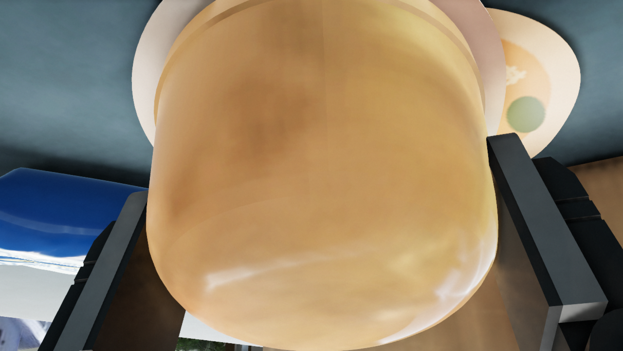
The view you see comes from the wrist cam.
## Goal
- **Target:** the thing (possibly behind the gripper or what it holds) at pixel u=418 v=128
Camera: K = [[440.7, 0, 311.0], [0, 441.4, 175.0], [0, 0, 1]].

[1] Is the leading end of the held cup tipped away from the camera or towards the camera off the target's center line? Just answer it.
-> Away
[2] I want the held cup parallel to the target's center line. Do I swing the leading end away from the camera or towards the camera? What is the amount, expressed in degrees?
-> Towards, 11°
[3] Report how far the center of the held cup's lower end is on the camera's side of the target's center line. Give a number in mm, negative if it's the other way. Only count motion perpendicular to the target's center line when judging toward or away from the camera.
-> 22
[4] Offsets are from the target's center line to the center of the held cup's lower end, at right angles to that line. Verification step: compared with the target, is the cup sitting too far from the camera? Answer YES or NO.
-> NO
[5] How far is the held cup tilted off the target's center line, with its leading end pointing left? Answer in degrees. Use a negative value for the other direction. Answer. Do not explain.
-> 2
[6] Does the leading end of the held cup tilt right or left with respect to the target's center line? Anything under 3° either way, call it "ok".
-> ok
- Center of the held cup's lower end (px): [327, 122]
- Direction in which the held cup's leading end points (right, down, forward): [-0.01, -0.78, 0.63]
